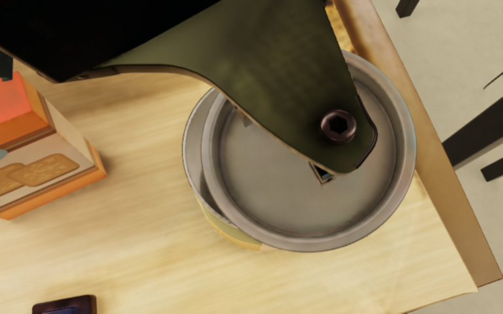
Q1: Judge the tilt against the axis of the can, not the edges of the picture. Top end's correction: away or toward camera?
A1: away

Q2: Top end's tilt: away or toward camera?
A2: toward

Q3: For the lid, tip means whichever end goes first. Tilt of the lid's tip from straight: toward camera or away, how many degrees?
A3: Away, 11°

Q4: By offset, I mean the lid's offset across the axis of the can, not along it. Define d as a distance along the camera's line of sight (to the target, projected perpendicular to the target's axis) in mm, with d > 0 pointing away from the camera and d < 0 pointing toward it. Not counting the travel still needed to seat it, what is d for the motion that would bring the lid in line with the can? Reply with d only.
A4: 1.5

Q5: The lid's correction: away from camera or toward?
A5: Away from the camera.

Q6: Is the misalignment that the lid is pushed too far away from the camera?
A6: No

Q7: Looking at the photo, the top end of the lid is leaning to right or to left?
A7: left

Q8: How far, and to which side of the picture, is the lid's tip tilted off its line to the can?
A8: 8° to the right

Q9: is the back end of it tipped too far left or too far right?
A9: left

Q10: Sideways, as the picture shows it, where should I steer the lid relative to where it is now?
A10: Further left

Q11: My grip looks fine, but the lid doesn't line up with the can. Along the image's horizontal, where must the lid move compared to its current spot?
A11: To the left of it.

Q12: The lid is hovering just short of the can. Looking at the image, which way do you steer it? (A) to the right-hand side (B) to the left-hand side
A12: B
